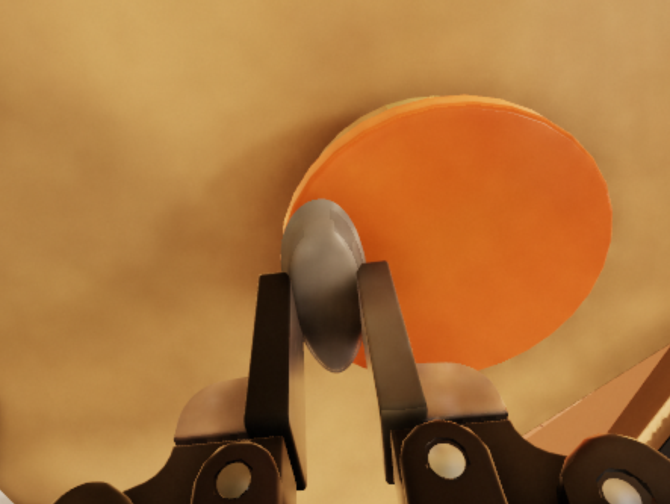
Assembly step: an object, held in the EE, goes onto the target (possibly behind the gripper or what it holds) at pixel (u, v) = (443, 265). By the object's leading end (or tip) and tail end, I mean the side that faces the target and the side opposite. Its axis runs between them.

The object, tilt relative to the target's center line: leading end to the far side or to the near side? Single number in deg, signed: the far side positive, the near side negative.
0
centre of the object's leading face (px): [328, 296]
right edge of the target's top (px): [616, 223]
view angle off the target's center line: 39 degrees
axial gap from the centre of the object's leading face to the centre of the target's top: 6.9 mm
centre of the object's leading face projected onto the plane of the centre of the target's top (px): [326, 277]
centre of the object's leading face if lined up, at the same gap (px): [451, 283]
